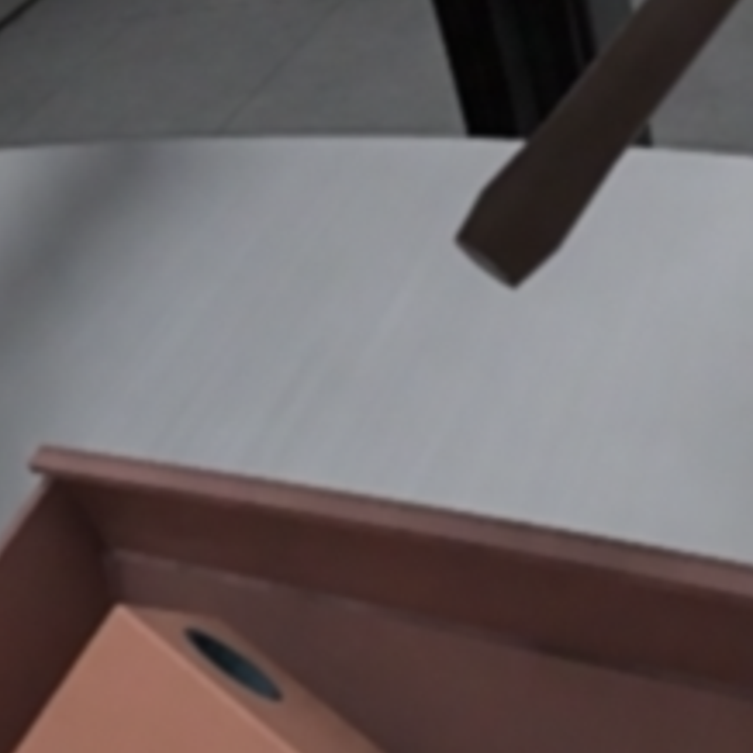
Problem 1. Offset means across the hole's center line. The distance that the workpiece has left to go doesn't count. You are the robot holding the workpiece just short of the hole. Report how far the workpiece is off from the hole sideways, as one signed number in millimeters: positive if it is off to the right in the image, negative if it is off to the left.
-2.0 mm
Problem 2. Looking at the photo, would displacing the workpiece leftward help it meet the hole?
No
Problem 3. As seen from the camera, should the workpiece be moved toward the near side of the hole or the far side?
far
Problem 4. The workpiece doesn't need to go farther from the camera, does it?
Yes, it does.
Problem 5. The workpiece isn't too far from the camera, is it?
No, it isn't.
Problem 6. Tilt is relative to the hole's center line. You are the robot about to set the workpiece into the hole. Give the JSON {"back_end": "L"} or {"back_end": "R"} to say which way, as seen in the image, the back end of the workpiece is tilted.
{"back_end": "R"}
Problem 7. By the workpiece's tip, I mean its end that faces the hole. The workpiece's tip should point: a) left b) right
b
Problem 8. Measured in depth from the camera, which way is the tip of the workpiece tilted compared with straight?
Away from the camera
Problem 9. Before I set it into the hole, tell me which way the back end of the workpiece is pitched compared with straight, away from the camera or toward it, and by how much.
Toward the camera by 4°
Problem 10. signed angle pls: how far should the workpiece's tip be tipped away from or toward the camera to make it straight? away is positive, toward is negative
-4°
